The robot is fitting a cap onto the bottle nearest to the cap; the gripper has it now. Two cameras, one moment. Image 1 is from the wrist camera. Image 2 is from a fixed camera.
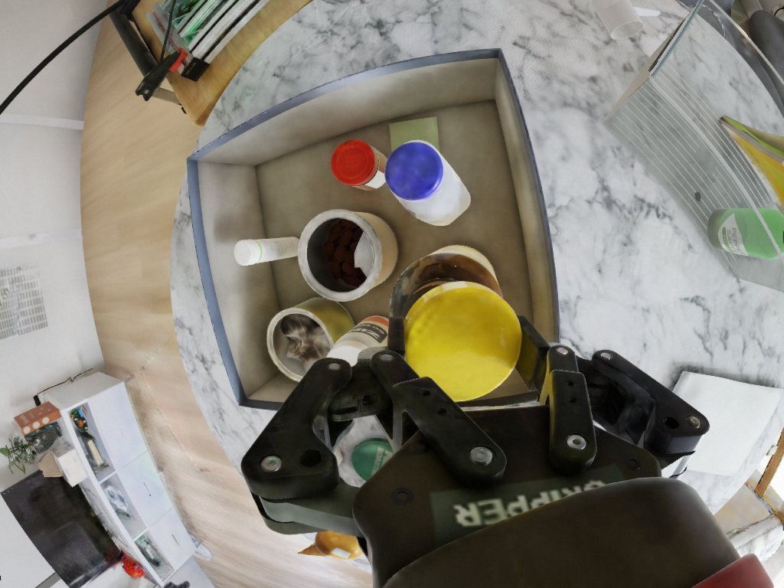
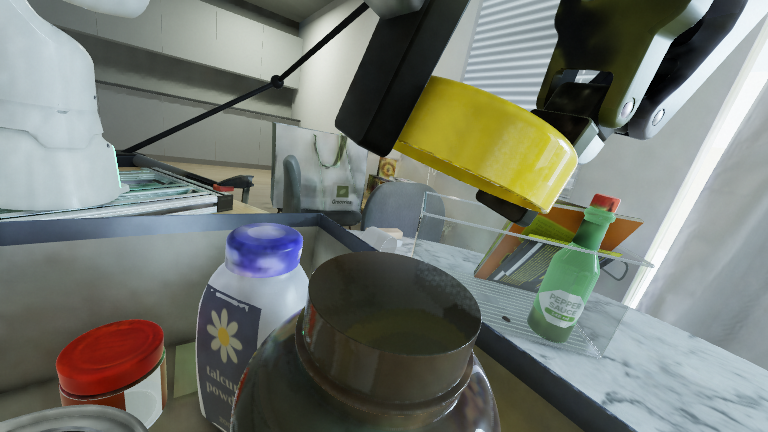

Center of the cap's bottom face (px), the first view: [458, 337]
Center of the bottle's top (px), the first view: [440, 326]
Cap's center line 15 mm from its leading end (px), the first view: [463, 349]
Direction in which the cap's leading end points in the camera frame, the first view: [0.02, -0.24, 0.97]
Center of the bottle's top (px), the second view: [396, 287]
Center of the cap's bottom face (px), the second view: [449, 171]
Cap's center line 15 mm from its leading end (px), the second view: [473, 123]
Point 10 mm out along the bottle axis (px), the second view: [404, 257]
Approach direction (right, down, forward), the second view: [-0.19, 0.94, 0.28]
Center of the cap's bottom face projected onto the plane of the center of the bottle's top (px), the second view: [421, 275]
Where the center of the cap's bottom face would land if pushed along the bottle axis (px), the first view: [462, 319]

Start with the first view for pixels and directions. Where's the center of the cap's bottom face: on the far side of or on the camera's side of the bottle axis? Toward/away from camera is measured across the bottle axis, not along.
Camera's side

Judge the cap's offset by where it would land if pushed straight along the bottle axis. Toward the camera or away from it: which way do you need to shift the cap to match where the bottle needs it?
Away

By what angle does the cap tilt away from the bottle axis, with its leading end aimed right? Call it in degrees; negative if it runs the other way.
-14.0

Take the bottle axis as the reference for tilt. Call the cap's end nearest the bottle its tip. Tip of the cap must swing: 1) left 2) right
2
